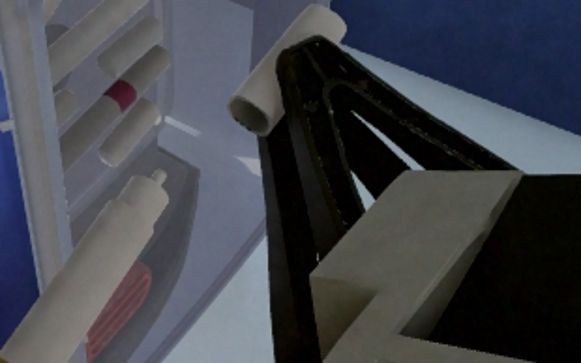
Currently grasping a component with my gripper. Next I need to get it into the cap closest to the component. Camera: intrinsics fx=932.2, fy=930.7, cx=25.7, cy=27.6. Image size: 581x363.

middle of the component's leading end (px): (163, 171)
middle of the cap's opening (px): (249, 116)
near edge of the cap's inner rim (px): (256, 107)
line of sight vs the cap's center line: 60°
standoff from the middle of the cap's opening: 25.2 mm
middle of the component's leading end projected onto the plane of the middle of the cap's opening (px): (221, 100)
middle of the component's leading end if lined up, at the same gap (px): (191, 188)
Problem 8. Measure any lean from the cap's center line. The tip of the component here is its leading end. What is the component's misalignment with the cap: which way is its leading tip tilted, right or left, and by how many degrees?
Left, 4 degrees
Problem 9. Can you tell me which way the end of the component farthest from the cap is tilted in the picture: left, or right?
Right
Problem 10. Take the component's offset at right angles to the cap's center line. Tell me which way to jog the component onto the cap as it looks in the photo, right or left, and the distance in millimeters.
Right, 7.6 millimeters
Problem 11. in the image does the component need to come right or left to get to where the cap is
right
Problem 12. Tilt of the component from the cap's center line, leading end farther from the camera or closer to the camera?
farther
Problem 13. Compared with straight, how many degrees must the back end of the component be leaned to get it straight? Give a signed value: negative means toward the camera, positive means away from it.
+5°
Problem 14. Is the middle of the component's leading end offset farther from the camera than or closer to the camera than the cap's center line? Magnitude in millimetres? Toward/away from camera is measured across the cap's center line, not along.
farther, 2.7 mm
